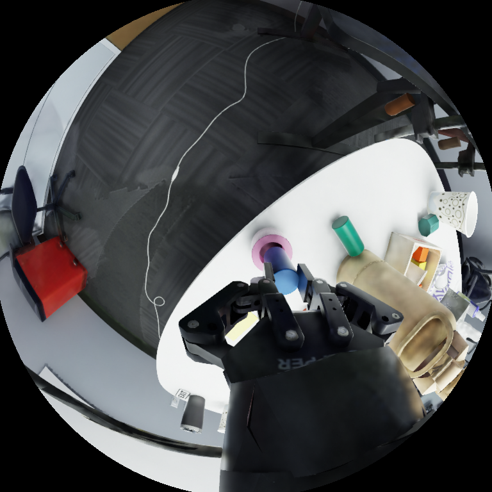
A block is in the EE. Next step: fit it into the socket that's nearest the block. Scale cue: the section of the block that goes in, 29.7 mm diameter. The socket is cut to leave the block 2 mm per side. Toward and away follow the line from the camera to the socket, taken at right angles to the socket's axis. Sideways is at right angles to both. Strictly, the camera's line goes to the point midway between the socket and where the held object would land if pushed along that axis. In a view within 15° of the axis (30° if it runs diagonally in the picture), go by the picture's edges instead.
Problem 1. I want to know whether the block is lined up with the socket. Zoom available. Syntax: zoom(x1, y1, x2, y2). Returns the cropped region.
zoom(220, 210, 320, 310)
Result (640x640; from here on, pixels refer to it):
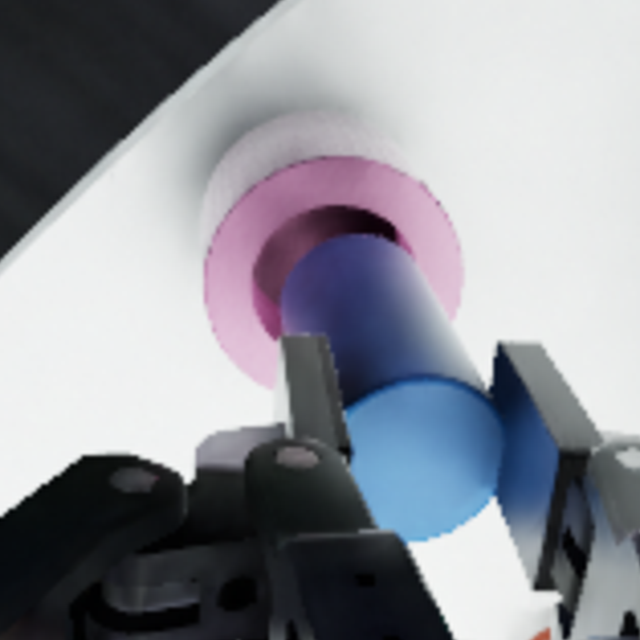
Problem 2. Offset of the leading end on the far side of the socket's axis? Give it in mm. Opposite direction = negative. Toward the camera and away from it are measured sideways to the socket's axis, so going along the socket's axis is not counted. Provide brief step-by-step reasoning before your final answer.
Leading end at [353, 302], socket at [335, 285]
Gap along the axis ≈ 3.1 mm
Pushed straight in, it lands at [351, 296]
Its miss has a component of 15.5 px farther from the camera
Scale that way ≈ 4.67 px/mm
Offset = 15.5 / 4.67 = 3.3 mm
Answer: 3.3
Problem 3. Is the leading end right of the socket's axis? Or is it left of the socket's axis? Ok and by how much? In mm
2.3 mm right
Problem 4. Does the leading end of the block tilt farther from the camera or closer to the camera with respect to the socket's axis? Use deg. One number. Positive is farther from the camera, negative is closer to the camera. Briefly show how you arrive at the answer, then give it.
If it were straight, the block would be seen about 23° from end-on
It's seen about 25° from end-on
Its rear end leans 25 - 23 = 2° farther from the camera, so its leading end points closer to the camera
Answer: -2
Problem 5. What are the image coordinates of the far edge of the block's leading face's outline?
[375, 365]
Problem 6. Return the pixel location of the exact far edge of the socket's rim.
[360, 358]
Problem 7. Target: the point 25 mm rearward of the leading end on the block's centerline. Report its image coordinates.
[374, 358]
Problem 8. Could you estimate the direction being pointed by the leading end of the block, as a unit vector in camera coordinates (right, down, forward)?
[0.01, -0.33, 0.94]
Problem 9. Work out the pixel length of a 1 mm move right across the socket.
5.0
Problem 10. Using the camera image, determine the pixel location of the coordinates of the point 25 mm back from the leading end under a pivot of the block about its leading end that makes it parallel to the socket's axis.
[372, 355]
